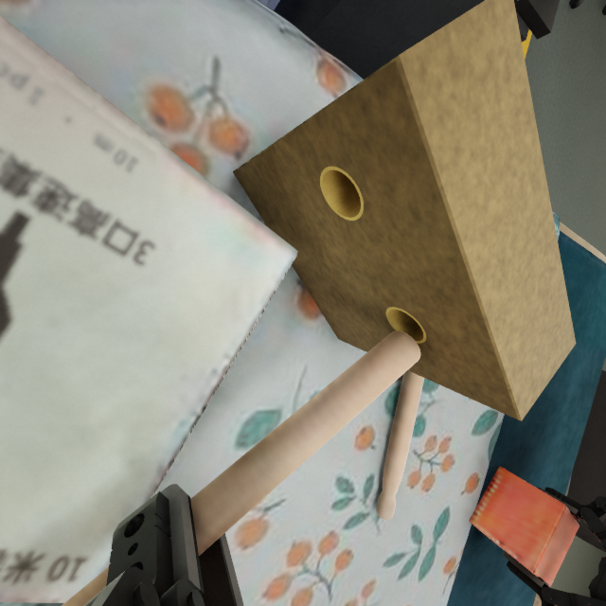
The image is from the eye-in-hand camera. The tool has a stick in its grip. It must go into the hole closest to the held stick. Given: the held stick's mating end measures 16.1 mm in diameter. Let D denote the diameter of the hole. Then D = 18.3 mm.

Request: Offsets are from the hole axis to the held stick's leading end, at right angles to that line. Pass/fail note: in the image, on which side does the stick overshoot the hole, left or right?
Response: Right
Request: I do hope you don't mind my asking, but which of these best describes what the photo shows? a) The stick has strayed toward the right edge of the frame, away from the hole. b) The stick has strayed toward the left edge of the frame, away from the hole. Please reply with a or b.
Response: a
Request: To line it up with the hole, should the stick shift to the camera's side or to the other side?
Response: the camera's side
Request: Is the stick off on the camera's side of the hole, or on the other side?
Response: the other side
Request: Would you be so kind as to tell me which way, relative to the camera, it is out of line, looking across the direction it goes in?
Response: Away from the camera
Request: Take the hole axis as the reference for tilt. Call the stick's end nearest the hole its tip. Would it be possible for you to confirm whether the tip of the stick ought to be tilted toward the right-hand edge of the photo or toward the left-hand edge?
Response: It ought to be tilted toward the left-hand edge.
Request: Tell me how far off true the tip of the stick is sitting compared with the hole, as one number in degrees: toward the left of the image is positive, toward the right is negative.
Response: -5.5°
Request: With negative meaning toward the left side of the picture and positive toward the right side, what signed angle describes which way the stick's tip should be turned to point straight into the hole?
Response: -5.5°
